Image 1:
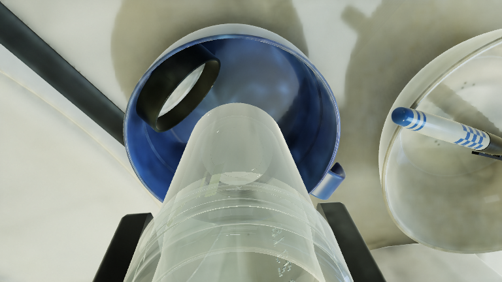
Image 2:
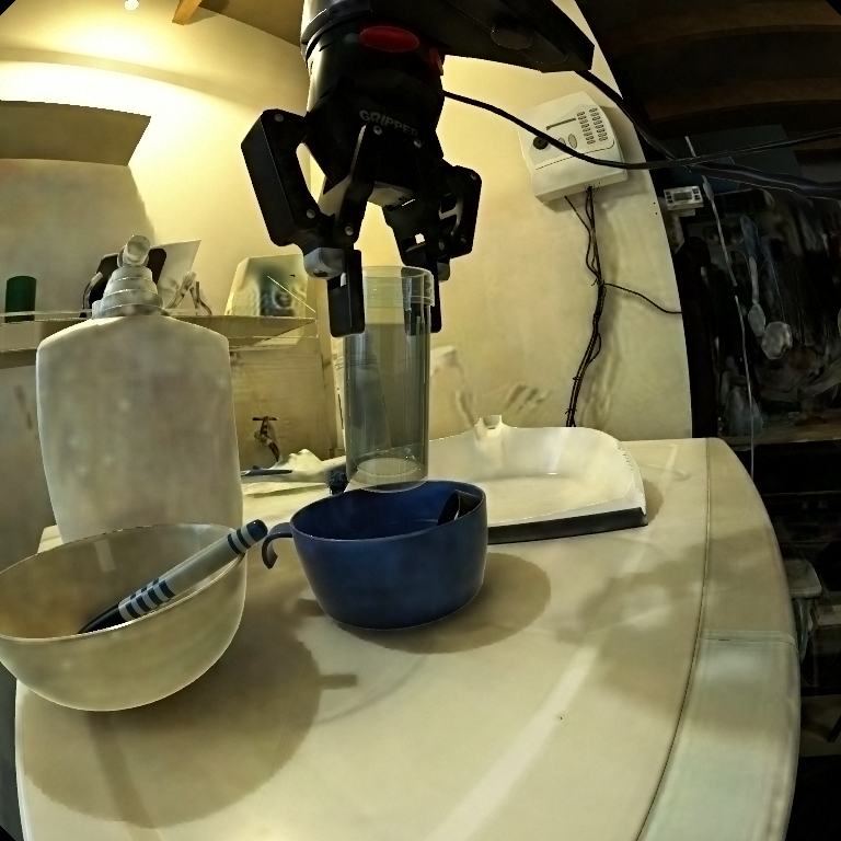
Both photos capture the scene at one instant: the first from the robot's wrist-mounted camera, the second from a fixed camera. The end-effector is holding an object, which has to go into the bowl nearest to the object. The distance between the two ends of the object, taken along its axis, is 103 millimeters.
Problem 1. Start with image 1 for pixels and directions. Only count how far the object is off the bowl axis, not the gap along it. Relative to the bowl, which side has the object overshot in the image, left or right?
Right

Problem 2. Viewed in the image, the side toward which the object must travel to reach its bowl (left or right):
Left

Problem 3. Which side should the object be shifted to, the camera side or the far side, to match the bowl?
The far side, 6.7 mm.

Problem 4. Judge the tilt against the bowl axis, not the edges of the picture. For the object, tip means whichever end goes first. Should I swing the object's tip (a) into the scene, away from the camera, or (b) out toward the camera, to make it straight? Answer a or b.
b
